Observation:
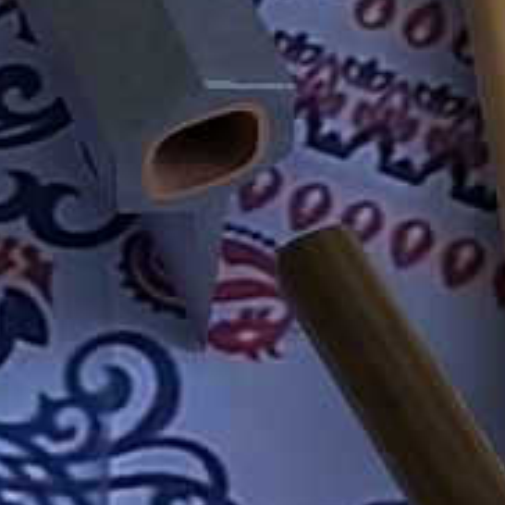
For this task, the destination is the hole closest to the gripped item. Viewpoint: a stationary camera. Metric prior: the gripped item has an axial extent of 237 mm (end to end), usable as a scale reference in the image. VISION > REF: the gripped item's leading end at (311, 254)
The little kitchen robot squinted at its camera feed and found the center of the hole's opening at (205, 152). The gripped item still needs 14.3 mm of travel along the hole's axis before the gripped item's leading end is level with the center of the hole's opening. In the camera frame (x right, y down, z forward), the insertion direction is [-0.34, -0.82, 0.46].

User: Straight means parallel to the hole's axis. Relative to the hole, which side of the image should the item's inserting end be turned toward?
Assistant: Right
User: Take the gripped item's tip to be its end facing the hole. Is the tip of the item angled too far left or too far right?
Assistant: Too far left
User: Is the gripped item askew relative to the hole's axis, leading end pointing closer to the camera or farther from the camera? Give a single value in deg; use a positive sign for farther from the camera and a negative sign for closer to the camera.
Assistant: 10
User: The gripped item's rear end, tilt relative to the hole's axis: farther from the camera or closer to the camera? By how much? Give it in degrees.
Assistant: 10 degrees closer
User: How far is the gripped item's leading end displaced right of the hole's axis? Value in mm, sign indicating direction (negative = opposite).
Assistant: 4.1
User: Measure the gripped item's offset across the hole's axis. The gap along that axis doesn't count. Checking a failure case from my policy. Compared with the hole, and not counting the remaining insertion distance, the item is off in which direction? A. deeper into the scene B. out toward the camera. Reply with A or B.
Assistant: B
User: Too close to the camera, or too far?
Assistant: Too close.
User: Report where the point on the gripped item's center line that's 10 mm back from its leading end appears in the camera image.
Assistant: (364, 338)
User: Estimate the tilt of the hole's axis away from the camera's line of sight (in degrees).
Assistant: 59
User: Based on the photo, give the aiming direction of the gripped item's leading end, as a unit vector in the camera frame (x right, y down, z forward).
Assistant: [-0.34, -0.71, 0.62]
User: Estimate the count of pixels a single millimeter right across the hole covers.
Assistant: 11.9
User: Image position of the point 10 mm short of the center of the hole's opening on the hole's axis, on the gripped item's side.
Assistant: (251, 244)
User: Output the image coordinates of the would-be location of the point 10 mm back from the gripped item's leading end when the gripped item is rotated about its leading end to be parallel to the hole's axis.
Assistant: (360, 353)
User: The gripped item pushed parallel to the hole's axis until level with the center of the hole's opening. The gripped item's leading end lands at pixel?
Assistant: (244, 120)
